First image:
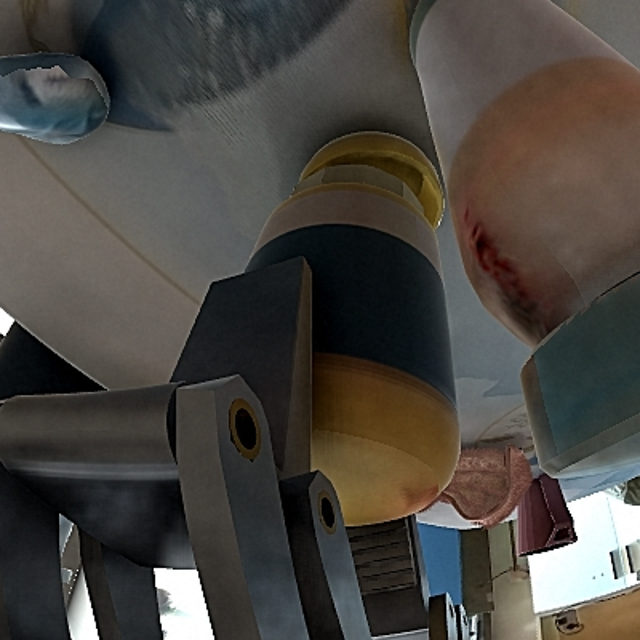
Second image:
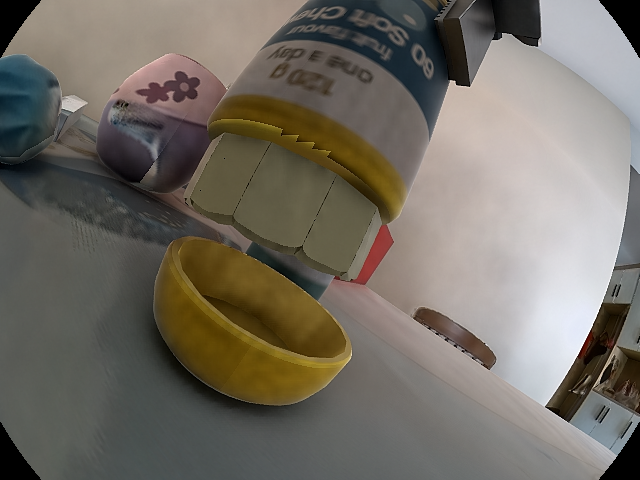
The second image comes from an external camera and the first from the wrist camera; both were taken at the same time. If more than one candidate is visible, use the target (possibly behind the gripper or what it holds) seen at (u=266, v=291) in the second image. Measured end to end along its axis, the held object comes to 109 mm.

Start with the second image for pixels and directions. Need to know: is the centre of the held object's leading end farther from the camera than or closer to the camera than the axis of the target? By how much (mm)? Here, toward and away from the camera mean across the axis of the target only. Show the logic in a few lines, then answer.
The second image: leading end at (267, 241), target at (266, 291)
The first image: leading end at (353, 225), target at (369, 212)
Let g be the gap along the axis, d the offset away from the second image's camera, and s the offset to the right in the second image
s ≈ -7.7 mm
In the second image it looks 12.1 mm out along the axis: 0.95 g + 0.32 d + 0.02 s = 12.1
In the first image it looks 4.7 mm out along the axis: 0.65 g - 0.67 d + 0.36 s = 4.7
Solving: g = 12.6 mm, d = 1.0 mm
Answer: farther, 1.0 mm
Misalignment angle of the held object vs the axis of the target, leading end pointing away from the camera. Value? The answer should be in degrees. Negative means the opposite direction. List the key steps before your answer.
Leading end at (267, 241)
50 mm back along its center line: (339, 104)
If it were straight, that would be at (359, 106)
The difference has a component of 7.0 px farther from the camera
At about 1.38 px/mm, that's 7.0 / 1.38 = 5.1 mm
Its back end leans asin(5.1 / 50) = 6° that way, so its leading end points closer to the camera
Answer: -6
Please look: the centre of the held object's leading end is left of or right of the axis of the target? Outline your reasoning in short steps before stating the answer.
Leading end at (267, 241), target at (266, 291)
Gap along the axis ≈ 12.6 mm
Pushed straight in, it lands at (245, 277)
Its miss has a component of 25.9 px left
Scale that way ≈ 3.38 px/mm
Offset = 25.9 / 3.38 = 7.7 mm
Answer: left
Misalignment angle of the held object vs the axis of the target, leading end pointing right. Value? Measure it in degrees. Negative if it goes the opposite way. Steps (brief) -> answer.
Leading end at (267, 241)
50 mm back along its center line: (339, 104)
If it were straight, that would be at (359, 106)
The difference has a component of 18.9 px left
At about 3.11 px/mm, that's 18.9 / 3.11 = 6.1 mm
Its back end leans asin(6.1 / 50) = 7° that way, so its leading end points right
Answer: 7
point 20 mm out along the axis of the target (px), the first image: (370, 246)
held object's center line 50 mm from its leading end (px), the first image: (340, 317)
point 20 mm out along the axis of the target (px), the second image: (303, 234)
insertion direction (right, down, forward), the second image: [-0.55, 0.84, 0.04]
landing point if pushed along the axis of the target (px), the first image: (353, 204)
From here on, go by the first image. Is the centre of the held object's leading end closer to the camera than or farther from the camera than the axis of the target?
closer
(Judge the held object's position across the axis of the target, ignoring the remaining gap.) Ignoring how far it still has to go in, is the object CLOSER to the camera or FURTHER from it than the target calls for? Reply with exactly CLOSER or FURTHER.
CLOSER
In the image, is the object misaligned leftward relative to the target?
Yes
